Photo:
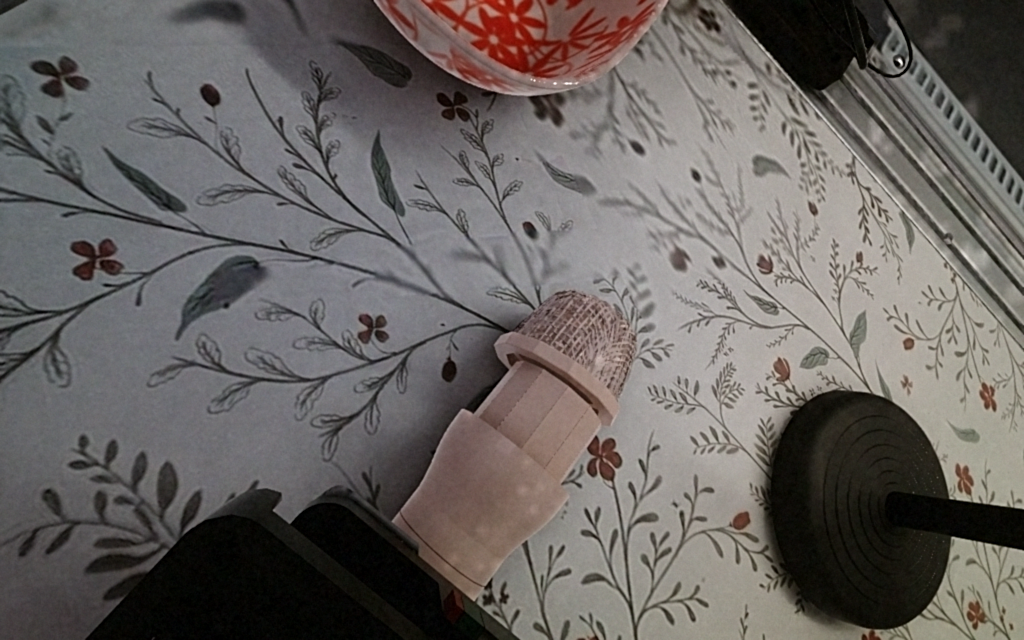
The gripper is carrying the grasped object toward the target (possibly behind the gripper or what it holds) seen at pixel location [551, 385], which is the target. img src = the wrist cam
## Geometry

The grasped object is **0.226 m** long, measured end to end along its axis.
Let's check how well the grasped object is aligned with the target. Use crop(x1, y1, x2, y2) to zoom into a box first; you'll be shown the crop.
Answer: crop(360, 250, 730, 620)
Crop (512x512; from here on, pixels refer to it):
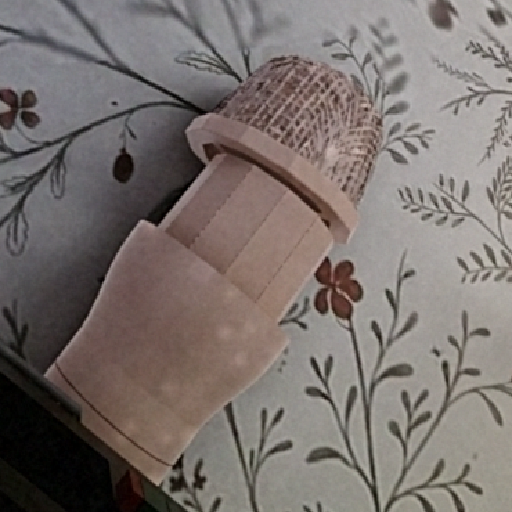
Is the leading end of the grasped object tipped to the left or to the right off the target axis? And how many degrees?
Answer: 4° right
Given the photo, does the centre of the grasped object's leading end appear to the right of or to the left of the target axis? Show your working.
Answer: Leading end at [273, 200], target at [264, 188]
Gap along the axis ≈ 2.6 mm
Pushed straight in, it lands at [278, 192]
Its miss has a component of 14.0 px to the right
Scale that way ≈ 3.91 px/mm
Offset = 14.0 / 3.91 = 3.6 mm
Answer: right
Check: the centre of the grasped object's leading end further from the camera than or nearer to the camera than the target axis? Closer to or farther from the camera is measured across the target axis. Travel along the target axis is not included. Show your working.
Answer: Leading end at [273, 200], target at [264, 188]
Gap along the axis ≈ 2.6 mm
Pushed straight in, it lands at [278, 192]
Its miss has a component of 4.7 px nearer to the camera
Scale that way ≈ 0.93 px/mm
Offset = 4.7 / 0.93 = 5.1 mm
Answer: nearer
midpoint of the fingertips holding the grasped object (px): [43, 483]
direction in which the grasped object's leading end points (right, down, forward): [0.62, -0.73, 0.29]
